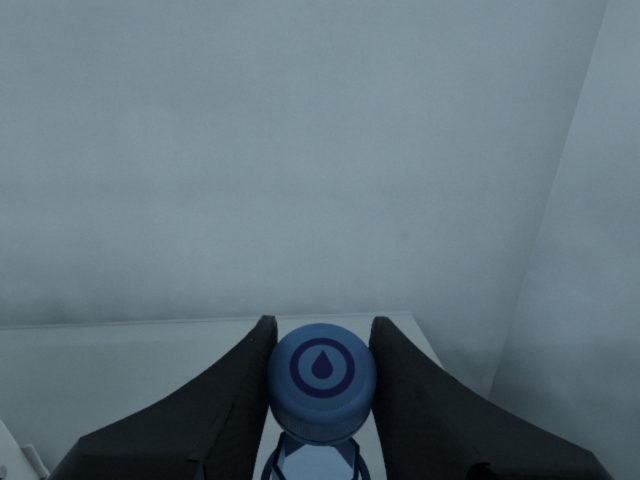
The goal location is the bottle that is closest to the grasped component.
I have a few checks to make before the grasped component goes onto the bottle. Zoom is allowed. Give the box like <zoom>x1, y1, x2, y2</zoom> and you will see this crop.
<zoom>180, 270, 390, 480</zoom>
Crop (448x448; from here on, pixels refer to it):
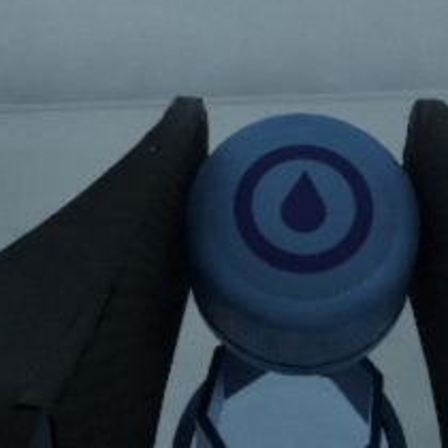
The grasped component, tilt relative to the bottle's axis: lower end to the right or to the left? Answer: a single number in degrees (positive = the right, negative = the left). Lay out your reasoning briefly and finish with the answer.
Lower end at (300, 254)
10 mm back along its center line: (302, 217)
If it were straight, that would be at (302, 199)
The difference has a component of 1.0 px to the right
At about 7.43 px/mm, that's 1.0 / 7.43 = 0.1 mm
Its top leans asin(0.1 / 10) = 1° that way, so its lower end points to the left
So: -1
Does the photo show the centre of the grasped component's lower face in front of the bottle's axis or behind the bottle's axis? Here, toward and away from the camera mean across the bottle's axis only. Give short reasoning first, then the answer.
Lower end at (300, 254), bottle at (291, 395)
Gap along the axis ≈ 11.8 mm
Pushed straight on, it lands at (297, 314)
Its miss has a component of 80.5 px away from the viewer
Scale that way ≈ 6.58 px/mm
Offset = 80.5 / 6.58 = 12.2 mm
So: Behind
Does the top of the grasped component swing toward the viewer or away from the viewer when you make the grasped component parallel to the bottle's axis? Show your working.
Lower end at (300, 254)
10 mm back along its center line: (302, 217)
If it were straight, that would be at (302, 199)
The difference has a component of 15.4 px toward the viewer
At about 5.47 px/mm, that's 15.4 / 5.47 = 2.8 mm
Its top leans asin(2.8 / 10) = 16° that way, so its lower end points away from the viewer
So: Away
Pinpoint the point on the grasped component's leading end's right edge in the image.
(410, 261)
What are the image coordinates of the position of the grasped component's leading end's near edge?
(294, 377)
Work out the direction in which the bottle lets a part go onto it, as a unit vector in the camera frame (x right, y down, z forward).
[-0.03, 0.92, 0.39]
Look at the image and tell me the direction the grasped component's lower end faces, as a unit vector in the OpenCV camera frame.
[-0.03, 0.78, 0.63]
